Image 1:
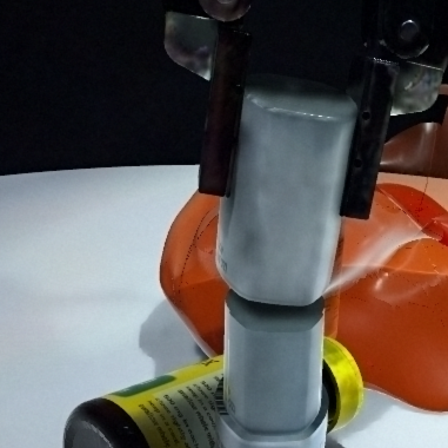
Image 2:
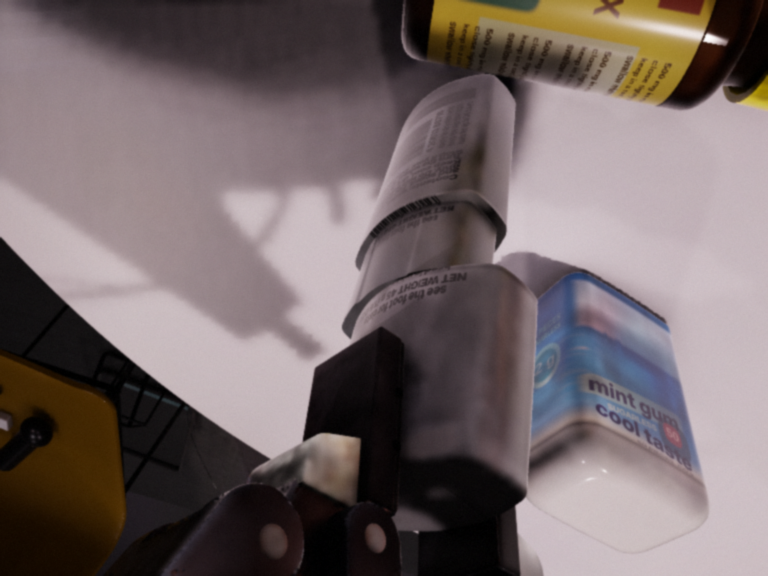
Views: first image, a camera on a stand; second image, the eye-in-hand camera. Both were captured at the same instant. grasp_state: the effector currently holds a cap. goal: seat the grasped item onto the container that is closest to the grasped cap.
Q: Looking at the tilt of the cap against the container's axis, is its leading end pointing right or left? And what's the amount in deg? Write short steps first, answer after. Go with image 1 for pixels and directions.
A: Leading end at [273, 265]
30 mm back along its center line: [289, 156]
If it were straight, that would be at [278, 152]
The difference has a component of 10.9 px right
At about 4.02 px/mm, that's 10.9 / 4.02 = 2.7 mm
Its tail end leans asin(2.7 / 30) = 5° that way, so its leading end points left
So: 5° left

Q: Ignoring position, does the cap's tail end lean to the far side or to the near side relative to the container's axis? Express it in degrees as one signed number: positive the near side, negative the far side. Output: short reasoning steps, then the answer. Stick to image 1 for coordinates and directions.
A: Leading end at [273, 265]
30 mm back along its center line: [289, 156]
If it were straight, that would be at [278, 152]
The difference has a component of 1.6 px to the near side
At about 0.78 px/mm, that's 1.6 / 0.78 = 2.1 mm
Its tail end leans asin(2.1 / 30) = 4° that way, so its leading end points to the far side
So: 4

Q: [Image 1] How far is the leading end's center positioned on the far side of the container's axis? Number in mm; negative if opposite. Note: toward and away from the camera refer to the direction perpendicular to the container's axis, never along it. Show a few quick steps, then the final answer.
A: Image 1: leading end at [273, 265], container at [275, 299]
Image 2: leading end at [441, 315], container at [411, 317]
Let g be the gap along the axis, d the offset away from image 1's camera, and s the offset to the right in image 1
s ≈ -0.9 mm
In image 1 it looks 8.9 mm out along the axis: 0.93 g + 0.37 d = 8.9
In image 2 it looks -1.9 mm out along the axis: 0.73 g - 0.5 d + 0.47 s = -1.9
Solving: g = 5.3 mm, d = 10.7 mm
So: 10.7

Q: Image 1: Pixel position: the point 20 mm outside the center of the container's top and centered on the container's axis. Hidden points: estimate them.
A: [278, 224]

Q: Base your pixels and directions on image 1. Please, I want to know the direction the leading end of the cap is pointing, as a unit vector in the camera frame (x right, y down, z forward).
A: [-0.18, 0.88, 0.44]

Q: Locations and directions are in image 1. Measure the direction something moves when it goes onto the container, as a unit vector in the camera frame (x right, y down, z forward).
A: [-0.09, 0.92, 0.39]

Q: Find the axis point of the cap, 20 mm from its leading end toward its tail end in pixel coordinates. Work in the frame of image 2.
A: [429, 387]

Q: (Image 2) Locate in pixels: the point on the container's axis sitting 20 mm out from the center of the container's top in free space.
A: [398, 378]

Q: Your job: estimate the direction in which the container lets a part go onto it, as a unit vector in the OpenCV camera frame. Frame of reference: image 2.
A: [0.19, -0.68, 0.71]

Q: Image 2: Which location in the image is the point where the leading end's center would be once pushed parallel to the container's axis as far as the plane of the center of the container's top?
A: [443, 300]

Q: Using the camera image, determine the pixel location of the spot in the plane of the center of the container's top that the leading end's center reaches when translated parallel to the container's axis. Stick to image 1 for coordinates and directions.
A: [273, 284]

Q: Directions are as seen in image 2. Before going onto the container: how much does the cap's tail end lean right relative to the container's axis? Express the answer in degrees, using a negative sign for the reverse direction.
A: 1

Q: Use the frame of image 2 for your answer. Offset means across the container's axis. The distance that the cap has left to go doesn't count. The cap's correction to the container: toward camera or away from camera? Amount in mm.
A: Away from camera, 8.2 mm.

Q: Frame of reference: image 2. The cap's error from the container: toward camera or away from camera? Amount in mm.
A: Toward camera, 8.2 mm.
